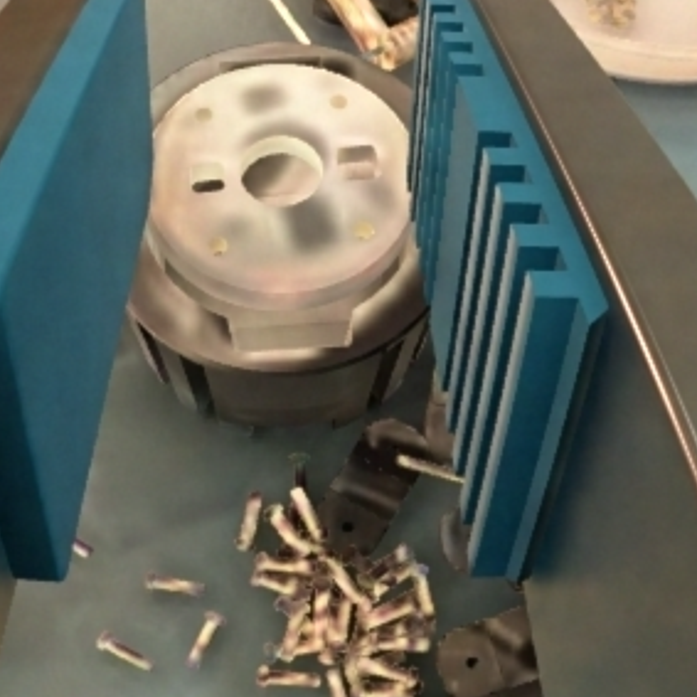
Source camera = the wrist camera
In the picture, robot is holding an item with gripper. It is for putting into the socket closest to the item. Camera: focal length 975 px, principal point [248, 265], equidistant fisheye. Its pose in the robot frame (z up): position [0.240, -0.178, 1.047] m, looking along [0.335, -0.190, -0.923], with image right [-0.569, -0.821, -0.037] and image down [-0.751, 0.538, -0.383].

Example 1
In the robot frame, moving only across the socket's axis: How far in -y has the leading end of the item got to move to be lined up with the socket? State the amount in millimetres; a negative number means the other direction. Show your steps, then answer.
Move right ≈ 0.0 mm, along [-0.57, -0.82, 0.00]
Move away from the camera ≈ 17.2 mm, along [0.82, -0.57, 0.00]
y: 0.0 × -0.82 + 17.2 × -0.57 = -9.8 mm
Answer: 9.8
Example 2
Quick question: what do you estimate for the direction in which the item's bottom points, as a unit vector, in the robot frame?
[-0.07, 0.06, -1.00]
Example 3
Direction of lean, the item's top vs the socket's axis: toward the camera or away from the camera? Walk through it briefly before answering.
Bottom at [280, 186]
10 mm back along its center line: [280, 123]
If it were straight, that would be at [279, 132]
The difference has a component of 9.3 px away from the camera
At about 10.15 px/mm, that's 9.3 / 10.15 = 0.9 mm
Its top leans asin(0.9 / 10) = 5° that way, so its bottom points toward the camera
Answer: Away
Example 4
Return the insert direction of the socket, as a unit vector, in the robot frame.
[0.00, 0.00, -1.00]
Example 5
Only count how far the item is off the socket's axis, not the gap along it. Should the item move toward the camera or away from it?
away
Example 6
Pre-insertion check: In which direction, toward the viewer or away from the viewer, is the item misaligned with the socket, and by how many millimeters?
Toward the viewer, 17.2 mm
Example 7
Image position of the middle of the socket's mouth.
[280, 193]
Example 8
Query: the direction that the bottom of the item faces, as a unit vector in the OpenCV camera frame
[0.03, 0.47, 0.88]
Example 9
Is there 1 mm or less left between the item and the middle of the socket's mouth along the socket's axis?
No
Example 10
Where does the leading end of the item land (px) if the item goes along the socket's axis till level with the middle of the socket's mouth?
[282, 314]
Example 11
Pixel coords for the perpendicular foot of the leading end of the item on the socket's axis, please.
[277, 37]
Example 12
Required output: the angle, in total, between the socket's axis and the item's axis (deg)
5
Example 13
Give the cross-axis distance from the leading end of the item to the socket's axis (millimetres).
17.2
